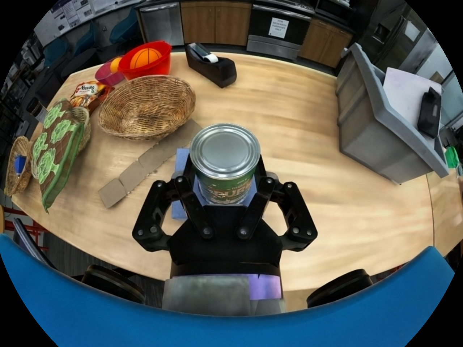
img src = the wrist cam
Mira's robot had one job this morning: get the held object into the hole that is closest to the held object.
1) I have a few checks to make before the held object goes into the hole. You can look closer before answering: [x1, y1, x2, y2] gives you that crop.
[160, 110, 280, 230]
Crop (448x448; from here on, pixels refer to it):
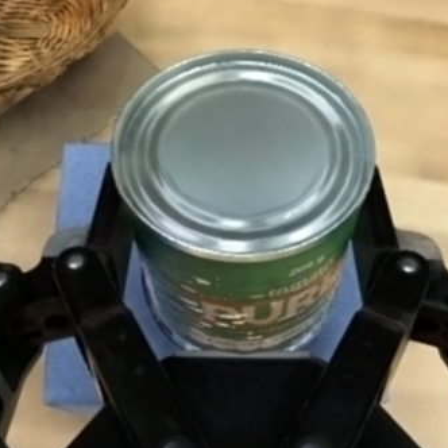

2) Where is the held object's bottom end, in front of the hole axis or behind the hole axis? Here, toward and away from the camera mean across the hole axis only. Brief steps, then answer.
Lower end at (242, 276), hole at (240, 268)
Gap along the axis ≈ 6.5 mm
Pushed straight in, it lands at (241, 281)
Its miss has a component of 12.7 px toward the viewer
Scale that way ≈ 2.62 px/mm
Offset = 12.7 / 2.62 = 4.8 mm
Answer: In front

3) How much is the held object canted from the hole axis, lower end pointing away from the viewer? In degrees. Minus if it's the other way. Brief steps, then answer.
Lower end at (242, 276)
50 mm back along its center line: (242, 196)
If it were straight, that would be at (244, 223)
The difference has a component of 27.9 px away from the viewer
At about 3.27 px/mm, that's 27.9 / 3.27 = 8.5 mm
Its top leans asin(8.5 / 50) = 10° that way, so its lower end points toward the viewer
Answer: -10

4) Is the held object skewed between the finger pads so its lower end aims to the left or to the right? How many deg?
Right, 1°

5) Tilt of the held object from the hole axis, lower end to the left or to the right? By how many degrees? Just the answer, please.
Right, 1°
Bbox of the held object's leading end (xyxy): [147, 197, 336, 366]
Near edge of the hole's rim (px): (235, 367)
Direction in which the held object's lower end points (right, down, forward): [-0.04, 0.51, 0.86]
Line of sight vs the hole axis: 18°
